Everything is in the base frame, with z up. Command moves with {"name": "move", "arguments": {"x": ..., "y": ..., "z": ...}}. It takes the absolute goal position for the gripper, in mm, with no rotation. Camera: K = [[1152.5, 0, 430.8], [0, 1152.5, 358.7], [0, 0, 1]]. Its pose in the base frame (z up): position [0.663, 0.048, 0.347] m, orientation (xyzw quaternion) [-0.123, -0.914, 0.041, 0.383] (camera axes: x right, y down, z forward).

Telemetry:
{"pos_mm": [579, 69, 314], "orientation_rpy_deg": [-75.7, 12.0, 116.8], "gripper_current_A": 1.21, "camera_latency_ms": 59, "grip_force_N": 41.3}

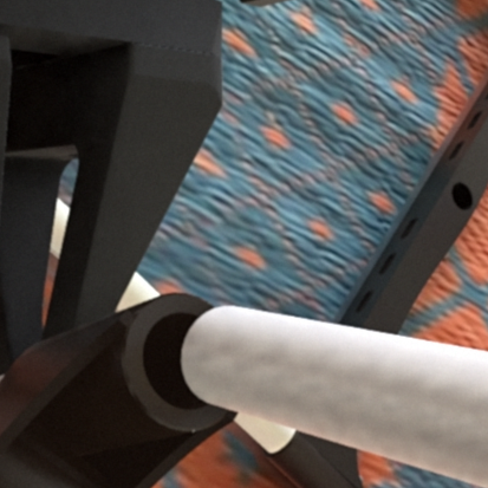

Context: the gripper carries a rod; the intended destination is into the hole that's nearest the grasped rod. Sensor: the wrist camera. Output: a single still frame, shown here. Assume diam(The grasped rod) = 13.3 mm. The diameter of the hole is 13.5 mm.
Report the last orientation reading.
[-75.7, 12.0, 116.8]
